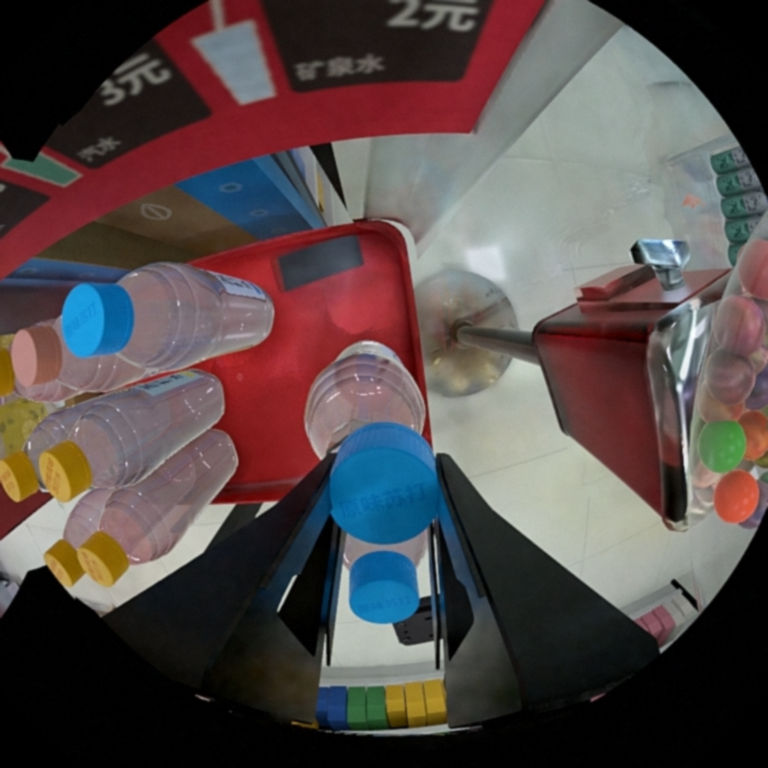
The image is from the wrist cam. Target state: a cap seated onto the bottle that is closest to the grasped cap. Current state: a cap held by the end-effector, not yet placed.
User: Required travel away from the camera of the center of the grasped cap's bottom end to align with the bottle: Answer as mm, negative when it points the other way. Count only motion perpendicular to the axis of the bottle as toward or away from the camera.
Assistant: 3.5
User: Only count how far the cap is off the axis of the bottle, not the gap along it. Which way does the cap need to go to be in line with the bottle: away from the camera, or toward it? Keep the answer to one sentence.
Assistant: It needs to go away from the camera.
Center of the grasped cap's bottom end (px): x=385, y=469
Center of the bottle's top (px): x=360, y=468
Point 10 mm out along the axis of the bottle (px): x=359, y=482
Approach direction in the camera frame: [-0.03, -0.19, 0.98]
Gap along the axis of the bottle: 8.3 mm
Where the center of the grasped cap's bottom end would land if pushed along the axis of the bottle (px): x=384, y=459
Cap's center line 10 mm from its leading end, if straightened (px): x=386, y=485
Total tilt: 3.7°
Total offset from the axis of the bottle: 8.7 mm
